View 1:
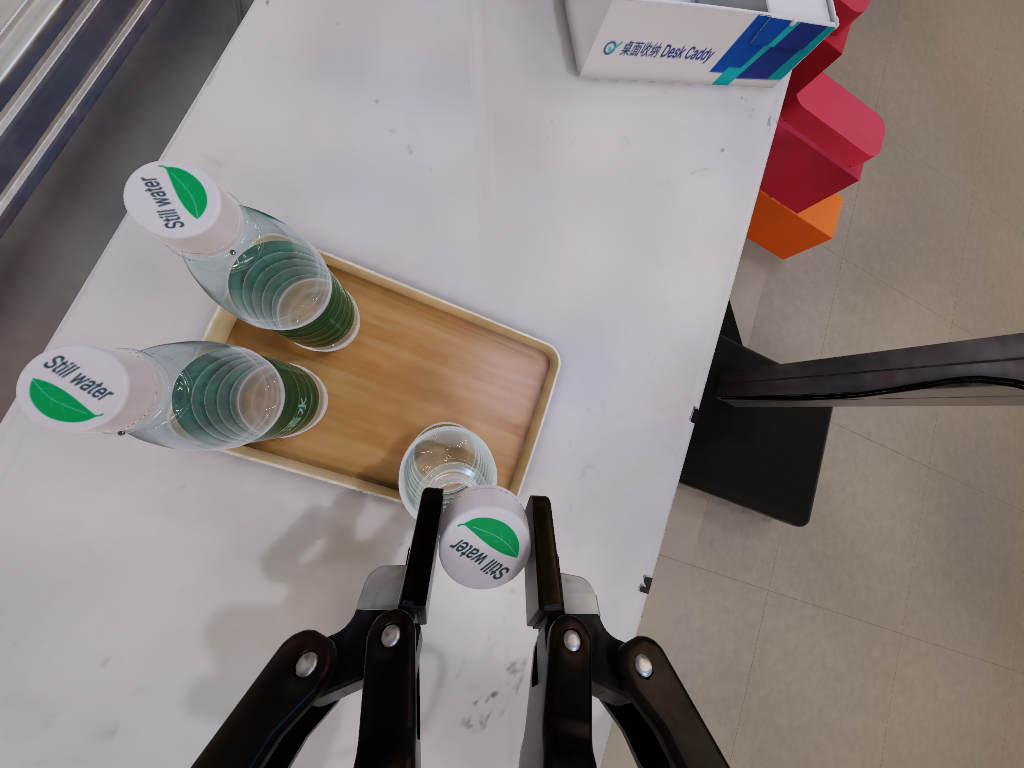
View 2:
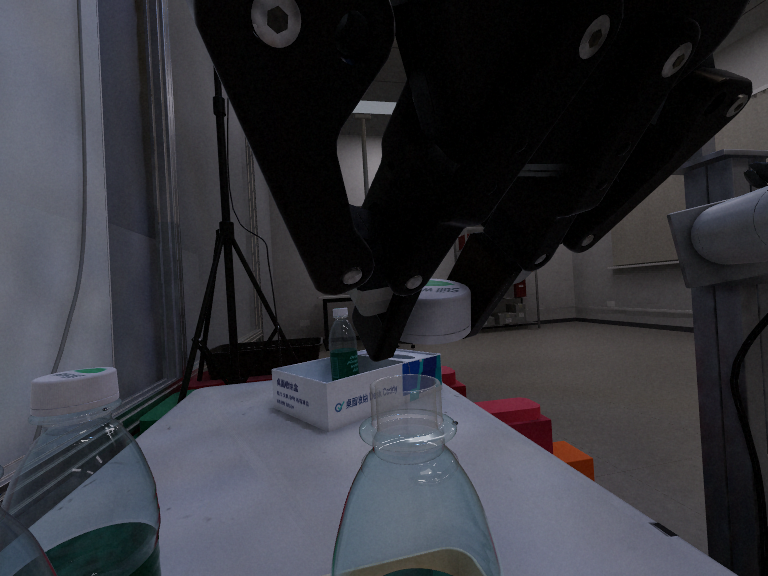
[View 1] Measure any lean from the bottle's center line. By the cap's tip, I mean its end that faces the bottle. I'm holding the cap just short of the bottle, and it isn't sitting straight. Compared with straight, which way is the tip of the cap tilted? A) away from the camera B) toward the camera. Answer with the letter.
B
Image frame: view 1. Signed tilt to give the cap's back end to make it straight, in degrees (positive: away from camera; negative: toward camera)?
-11°
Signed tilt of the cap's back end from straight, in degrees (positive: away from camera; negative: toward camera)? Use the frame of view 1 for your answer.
+11°
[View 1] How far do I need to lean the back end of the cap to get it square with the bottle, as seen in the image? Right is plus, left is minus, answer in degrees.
10°
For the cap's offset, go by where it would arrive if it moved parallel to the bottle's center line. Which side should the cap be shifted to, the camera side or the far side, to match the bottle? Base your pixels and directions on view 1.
The camera side, 3.8 mm.
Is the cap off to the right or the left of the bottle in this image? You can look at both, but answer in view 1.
The right
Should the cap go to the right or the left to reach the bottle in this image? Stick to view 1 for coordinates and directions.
The left
